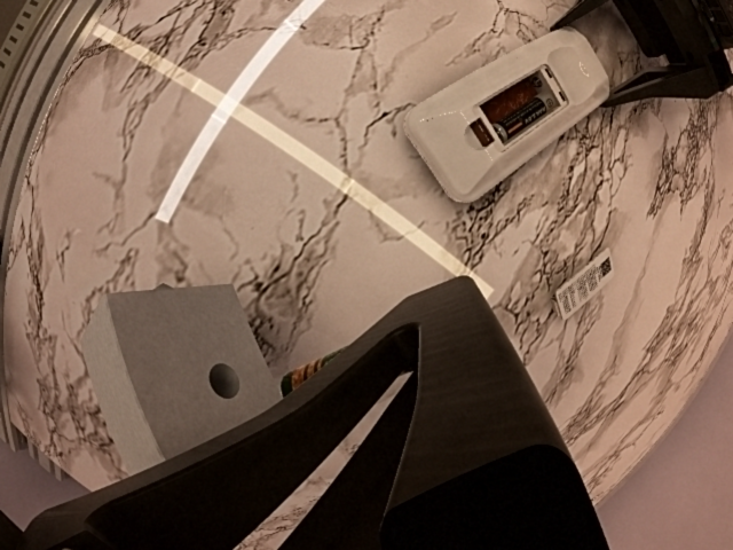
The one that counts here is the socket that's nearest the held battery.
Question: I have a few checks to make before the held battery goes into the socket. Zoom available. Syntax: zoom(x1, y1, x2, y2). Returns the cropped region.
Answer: zoom(170, 280, 380, 490)
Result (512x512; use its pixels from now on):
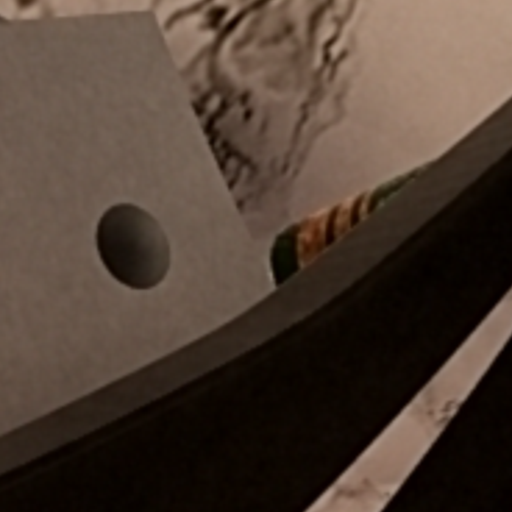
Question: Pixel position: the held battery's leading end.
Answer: (300, 274)
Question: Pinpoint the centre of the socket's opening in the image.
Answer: (134, 246)
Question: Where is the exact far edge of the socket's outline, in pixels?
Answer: (165, 234)
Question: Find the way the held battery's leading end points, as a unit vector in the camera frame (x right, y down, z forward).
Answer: [-0.79, 0.46, 0.40]
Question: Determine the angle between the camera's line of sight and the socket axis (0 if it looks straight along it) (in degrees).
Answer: 37 degrees
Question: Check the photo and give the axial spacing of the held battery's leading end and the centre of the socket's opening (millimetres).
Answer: 31.1 mm
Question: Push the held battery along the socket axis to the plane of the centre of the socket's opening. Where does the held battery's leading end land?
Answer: (140, 334)
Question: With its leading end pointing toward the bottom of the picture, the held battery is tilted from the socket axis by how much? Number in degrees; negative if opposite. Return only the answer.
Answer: -1
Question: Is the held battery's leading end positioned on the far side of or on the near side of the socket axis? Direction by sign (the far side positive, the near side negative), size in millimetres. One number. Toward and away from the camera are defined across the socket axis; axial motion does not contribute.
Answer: -5.5
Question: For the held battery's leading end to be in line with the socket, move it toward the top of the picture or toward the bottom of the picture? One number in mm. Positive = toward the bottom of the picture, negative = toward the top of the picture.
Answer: -10.9
